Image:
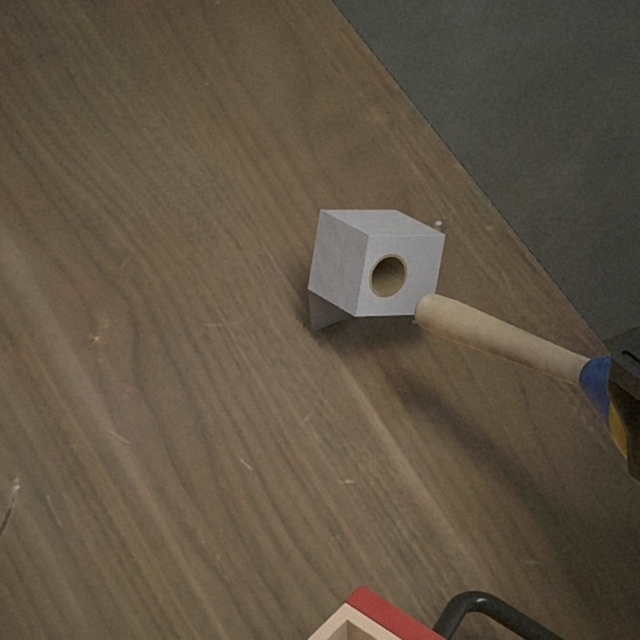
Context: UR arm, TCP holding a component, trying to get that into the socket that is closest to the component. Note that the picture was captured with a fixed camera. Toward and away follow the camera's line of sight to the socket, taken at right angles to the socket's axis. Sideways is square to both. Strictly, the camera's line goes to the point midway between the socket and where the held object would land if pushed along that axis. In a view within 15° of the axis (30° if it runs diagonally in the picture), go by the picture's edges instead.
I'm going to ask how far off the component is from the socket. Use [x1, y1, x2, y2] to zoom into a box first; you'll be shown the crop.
[340, 190, 550, 400]
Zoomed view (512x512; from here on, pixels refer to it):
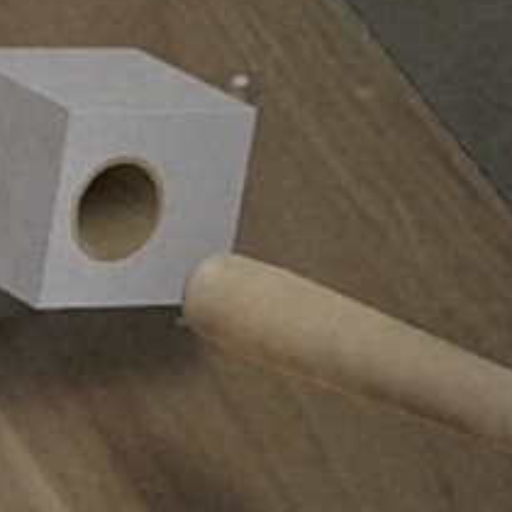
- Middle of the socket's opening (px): (117, 209)
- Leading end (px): (205, 289)
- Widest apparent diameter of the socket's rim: 97 px
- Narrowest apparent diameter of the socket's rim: 75 px
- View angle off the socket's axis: 39°
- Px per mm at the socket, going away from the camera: 4.4
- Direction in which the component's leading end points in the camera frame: [-0.62, -0.27, 0.74]
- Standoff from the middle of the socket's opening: 32 mm
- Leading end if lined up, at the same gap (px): (219, 265)
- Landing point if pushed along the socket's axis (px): (103, 233)
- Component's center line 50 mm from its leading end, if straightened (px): (374, 384)
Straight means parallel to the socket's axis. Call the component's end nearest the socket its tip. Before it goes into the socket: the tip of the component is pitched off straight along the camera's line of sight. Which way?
Toward the lens
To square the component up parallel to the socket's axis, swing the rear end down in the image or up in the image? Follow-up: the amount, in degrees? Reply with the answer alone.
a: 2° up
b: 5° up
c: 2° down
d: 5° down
d
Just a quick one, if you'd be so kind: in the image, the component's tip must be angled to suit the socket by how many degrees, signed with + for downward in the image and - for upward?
-5°
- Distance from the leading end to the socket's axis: 5 mm
